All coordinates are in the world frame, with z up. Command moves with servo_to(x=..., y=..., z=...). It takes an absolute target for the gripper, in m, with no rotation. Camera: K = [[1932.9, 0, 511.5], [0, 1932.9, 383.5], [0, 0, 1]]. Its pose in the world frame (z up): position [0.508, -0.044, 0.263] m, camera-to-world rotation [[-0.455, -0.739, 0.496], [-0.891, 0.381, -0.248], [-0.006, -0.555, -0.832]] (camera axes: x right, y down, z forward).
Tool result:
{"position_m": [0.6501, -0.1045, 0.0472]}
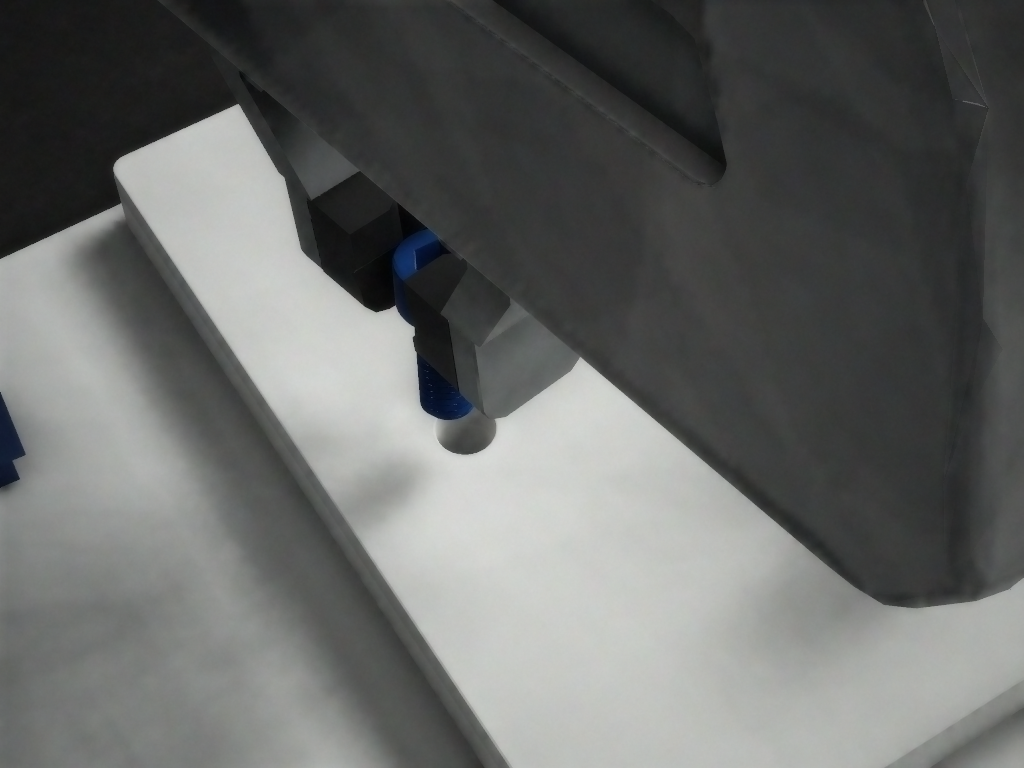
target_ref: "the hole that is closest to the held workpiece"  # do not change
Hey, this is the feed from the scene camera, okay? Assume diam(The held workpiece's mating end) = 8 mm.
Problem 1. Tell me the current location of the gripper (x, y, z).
[0.6501, -0.1045, 0.0472]
